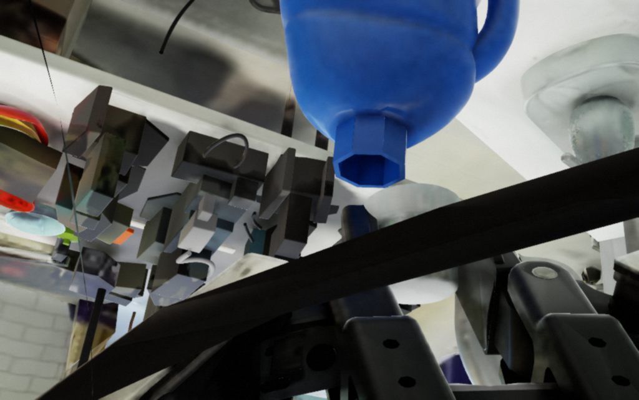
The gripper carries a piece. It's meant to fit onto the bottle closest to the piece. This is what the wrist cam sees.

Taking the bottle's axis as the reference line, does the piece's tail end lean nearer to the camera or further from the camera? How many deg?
0°
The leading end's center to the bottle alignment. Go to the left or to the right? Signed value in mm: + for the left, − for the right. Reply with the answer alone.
11.5
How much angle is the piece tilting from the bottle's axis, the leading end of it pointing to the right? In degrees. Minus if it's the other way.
-6
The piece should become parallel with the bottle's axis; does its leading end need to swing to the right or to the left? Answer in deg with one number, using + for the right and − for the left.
6
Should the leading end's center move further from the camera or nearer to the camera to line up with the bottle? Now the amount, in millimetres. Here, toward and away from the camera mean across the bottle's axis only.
nearer, 1.7 mm
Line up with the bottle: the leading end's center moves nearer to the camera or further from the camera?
nearer
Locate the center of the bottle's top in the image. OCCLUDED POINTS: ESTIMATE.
[369, 170]
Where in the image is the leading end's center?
[411, 205]
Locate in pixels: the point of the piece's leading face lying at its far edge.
[409, 226]
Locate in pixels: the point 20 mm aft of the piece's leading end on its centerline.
[418, 278]
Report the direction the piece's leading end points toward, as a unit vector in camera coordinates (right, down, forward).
[-0.01, -0.88, 0.47]
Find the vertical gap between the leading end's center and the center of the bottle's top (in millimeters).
8.7 mm
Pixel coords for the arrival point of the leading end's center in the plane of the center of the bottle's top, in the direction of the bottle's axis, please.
[413, 176]
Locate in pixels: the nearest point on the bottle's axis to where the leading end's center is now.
[367, 200]
